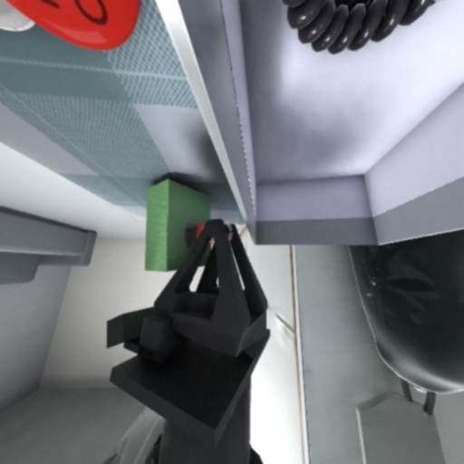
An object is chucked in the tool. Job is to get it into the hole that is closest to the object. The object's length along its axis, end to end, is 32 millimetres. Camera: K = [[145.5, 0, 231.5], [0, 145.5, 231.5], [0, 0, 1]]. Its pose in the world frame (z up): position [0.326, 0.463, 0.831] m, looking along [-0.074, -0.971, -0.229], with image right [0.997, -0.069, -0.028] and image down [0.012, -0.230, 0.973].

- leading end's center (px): (203,234)
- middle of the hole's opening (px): (194,235)
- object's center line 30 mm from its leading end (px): (229,231)
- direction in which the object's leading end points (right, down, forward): [-0.83, 0.10, 0.54]
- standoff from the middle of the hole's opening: 19.6 mm
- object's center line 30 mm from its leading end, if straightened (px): (229,231)
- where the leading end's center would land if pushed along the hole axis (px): (189,236)
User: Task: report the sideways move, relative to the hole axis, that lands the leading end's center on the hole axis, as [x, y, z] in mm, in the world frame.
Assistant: [2.9, -5.1, -1.9]
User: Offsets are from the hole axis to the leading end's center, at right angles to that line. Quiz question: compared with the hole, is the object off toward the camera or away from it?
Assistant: Toward it
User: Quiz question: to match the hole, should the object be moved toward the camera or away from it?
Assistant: Away from it
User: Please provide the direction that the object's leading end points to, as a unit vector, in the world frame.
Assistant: [-0.87, -0.49, 0.00]
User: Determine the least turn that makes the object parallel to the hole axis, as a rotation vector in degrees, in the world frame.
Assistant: [0, 0, 0]
